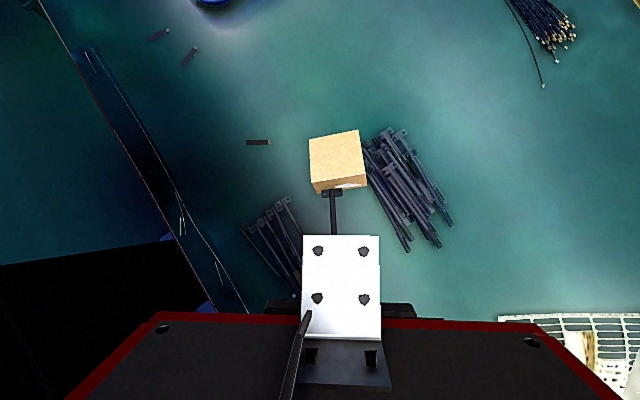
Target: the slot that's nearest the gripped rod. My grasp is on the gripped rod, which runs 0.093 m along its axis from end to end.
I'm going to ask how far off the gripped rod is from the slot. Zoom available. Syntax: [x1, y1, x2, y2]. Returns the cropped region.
[280, 160, 380, 260]
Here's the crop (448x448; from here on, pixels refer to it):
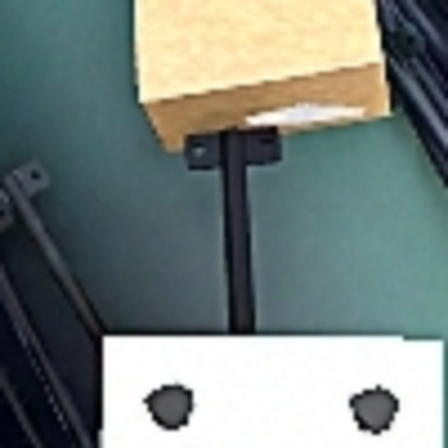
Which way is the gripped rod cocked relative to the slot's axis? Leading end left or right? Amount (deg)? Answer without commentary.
right, 2°
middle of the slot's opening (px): (303, 114)
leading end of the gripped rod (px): (231, 130)
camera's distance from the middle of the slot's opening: 22.6 cm
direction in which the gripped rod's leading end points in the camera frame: [-0.02, -0.88, 0.48]
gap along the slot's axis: 3.4 mm
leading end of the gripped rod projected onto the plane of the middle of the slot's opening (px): (230, 115)
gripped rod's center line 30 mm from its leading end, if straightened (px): (244, 275)
